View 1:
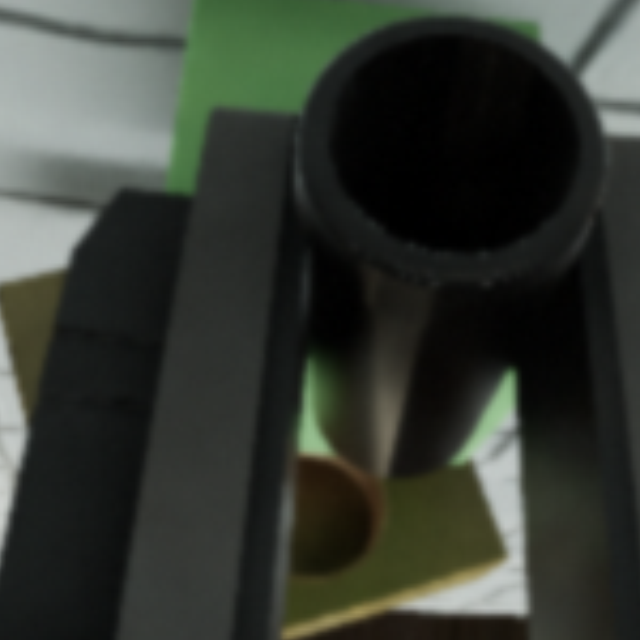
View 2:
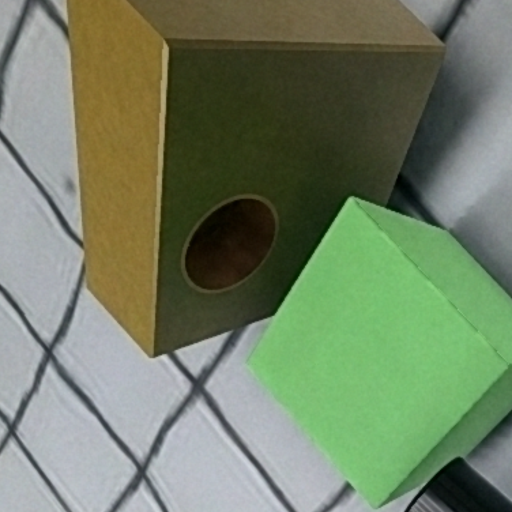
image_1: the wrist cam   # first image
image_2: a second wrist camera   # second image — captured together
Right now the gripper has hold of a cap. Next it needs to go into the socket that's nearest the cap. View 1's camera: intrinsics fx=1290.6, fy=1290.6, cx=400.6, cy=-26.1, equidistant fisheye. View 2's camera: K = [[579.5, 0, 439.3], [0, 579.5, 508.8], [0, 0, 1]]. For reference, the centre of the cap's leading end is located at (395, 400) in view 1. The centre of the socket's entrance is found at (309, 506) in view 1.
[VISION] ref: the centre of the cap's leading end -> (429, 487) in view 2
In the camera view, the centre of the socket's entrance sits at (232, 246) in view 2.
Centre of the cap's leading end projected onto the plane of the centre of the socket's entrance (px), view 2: (221, 263)
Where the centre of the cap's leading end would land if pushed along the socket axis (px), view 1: (338, 511)
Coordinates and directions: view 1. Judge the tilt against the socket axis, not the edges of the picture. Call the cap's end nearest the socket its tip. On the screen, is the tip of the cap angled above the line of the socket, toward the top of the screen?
No
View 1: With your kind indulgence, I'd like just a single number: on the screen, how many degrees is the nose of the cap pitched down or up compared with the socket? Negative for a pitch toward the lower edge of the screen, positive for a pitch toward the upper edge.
-2°
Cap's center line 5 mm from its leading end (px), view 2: (453, 509)
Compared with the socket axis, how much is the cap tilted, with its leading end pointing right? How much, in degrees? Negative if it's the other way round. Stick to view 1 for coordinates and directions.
4
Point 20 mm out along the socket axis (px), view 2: (314, 334)
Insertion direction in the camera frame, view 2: [-0.68, -0.73, 0.09]
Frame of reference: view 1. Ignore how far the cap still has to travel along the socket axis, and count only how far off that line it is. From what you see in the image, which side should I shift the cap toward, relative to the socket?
The left
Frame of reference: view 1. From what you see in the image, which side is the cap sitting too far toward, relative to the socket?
The right
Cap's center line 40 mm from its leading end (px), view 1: (447, 170)
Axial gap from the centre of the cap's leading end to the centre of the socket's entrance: 0.050 m
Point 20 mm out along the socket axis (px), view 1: (324, 470)
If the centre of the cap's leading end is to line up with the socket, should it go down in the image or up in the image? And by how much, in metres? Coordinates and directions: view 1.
Up, 0.001 m
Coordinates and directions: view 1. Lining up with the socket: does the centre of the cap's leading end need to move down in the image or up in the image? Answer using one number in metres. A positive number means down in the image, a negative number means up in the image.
-0.001
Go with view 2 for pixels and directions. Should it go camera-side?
Yes.
